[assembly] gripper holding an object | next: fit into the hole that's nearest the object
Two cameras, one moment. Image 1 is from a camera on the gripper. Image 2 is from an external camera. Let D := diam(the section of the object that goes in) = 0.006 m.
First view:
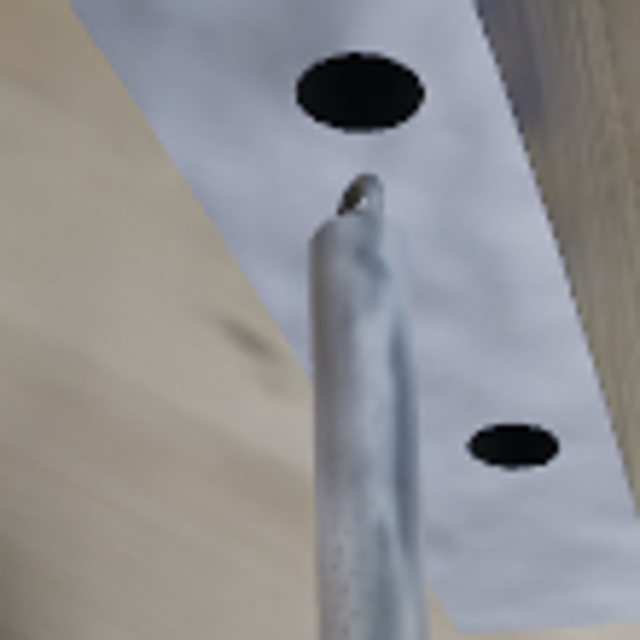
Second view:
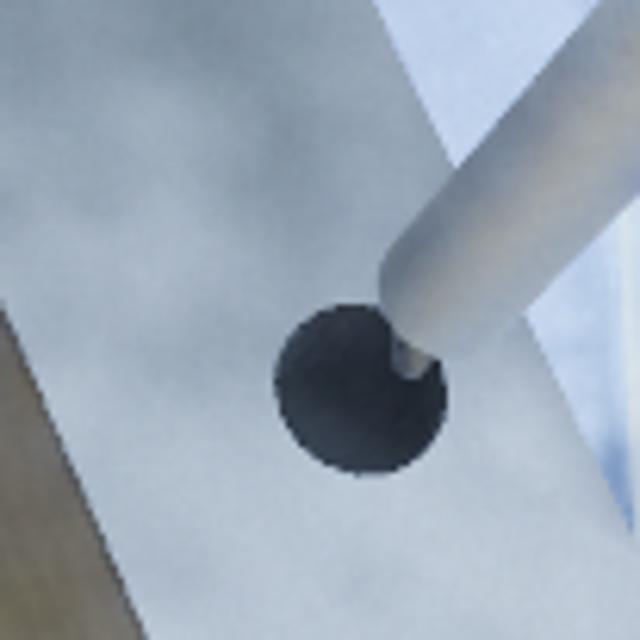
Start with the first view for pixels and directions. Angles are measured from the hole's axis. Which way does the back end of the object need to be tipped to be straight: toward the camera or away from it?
The back end needs to be tipped away from the camera.
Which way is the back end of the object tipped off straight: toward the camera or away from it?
The back end is tipped toward the camera.
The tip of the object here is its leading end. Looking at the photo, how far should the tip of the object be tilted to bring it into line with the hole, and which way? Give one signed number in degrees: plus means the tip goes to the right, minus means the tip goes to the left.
3°
